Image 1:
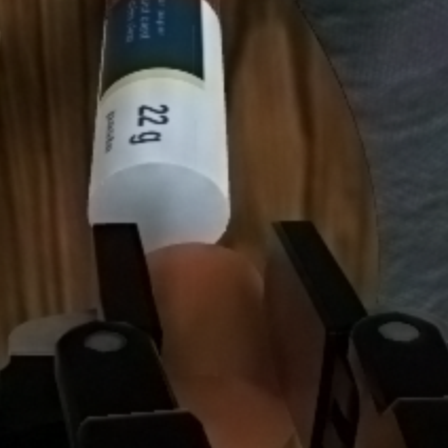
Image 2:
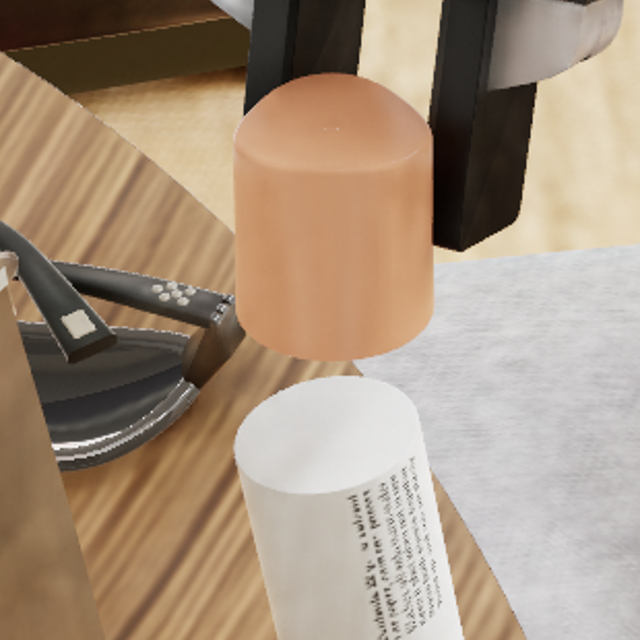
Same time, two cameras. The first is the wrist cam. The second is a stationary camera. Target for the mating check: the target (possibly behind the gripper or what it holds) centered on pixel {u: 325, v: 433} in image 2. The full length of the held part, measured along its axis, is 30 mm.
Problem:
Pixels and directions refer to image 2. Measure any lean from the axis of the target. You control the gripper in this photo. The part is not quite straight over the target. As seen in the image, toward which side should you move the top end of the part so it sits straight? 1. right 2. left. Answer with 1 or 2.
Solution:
2
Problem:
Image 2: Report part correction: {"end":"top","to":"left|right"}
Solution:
{"end":"top","to":"left"}
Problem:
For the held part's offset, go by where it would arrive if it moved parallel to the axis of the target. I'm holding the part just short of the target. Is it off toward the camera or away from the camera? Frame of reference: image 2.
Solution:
It's off toward the camera.
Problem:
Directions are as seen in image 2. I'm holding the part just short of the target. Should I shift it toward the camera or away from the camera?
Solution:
I should shift it away from the camera.
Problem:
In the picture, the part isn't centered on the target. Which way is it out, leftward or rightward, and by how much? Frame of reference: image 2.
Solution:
Rightward, 5.1 mm
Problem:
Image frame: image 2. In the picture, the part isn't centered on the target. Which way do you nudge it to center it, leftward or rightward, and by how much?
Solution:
Leftward, 5.1 mm
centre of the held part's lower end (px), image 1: (185, 302)
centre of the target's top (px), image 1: (158, 215)
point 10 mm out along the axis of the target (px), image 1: (157, 253)
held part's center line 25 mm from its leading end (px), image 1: (203, 410)
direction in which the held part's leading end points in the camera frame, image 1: [0.02, -0.55, 0.83]
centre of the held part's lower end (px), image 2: (335, 307)
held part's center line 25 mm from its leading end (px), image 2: (332, 153)
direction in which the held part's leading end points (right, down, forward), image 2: [0.01, 0.83, 0.56]
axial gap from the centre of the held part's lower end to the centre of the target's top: 22.6 mm
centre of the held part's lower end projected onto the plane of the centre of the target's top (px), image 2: (362, 433)
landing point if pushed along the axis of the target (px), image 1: (186, 211)
